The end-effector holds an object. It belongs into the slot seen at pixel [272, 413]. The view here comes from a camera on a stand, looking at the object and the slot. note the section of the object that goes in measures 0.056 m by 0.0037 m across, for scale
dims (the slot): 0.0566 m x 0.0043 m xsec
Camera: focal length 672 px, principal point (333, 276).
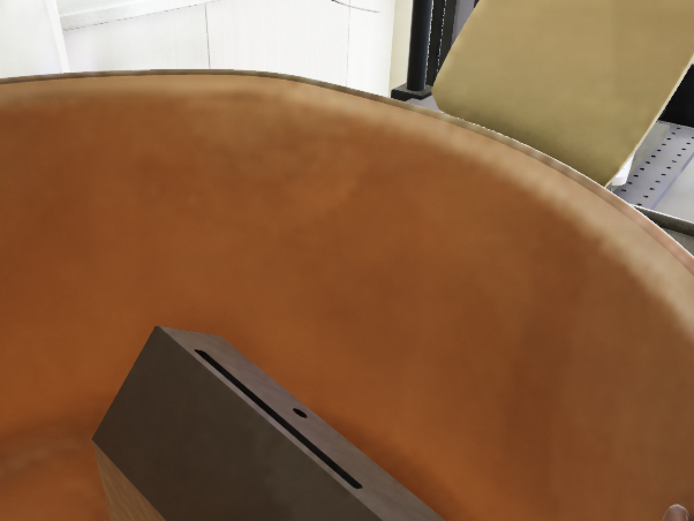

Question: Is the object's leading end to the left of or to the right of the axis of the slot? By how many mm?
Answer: 15.4 mm right
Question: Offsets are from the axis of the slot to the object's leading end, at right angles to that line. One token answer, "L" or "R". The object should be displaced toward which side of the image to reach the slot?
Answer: L
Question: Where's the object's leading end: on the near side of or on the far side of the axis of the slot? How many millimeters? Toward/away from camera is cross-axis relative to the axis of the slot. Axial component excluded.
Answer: 21.6 mm to the far side
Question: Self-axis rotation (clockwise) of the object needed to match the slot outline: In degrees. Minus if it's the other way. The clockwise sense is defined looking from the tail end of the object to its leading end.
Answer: 0.1
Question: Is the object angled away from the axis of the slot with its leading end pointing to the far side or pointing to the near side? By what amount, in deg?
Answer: 10.9 degrees to the far side
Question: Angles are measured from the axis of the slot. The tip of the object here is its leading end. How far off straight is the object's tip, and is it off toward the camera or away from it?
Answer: 10.9°, away from the camera
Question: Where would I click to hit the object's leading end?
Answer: (503, 147)
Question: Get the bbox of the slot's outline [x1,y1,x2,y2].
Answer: [192, 349, 364, 489]
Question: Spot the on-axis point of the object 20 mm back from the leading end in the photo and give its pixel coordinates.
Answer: (548, 76)
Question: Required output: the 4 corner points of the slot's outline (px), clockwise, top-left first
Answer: (192, 349), (203, 350), (364, 487), (355, 489)
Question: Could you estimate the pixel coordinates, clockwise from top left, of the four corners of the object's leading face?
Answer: (432, 105), (436, 107), (583, 194), (581, 193)
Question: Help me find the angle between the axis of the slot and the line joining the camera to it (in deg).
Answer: 71.8
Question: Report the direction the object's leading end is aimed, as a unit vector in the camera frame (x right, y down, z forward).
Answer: [-0.48, 0.83, 0.29]
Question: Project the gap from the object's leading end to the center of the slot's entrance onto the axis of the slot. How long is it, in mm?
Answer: 85.2 mm
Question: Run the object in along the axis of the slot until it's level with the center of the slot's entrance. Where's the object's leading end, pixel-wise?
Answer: (336, 423)
